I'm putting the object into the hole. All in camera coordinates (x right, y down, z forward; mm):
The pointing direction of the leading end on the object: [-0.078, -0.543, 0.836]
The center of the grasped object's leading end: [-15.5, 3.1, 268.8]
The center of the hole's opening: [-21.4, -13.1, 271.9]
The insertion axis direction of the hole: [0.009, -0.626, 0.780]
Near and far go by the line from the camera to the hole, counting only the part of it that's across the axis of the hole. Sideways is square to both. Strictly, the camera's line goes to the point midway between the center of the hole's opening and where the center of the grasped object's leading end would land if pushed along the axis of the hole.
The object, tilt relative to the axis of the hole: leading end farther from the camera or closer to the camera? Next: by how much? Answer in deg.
6.4 degrees farther

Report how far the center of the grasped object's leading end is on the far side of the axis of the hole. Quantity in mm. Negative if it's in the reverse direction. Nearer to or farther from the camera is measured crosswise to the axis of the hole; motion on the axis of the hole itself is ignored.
+9.9

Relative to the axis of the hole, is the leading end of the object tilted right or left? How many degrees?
4.3 degrees left

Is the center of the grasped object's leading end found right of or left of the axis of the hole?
Right
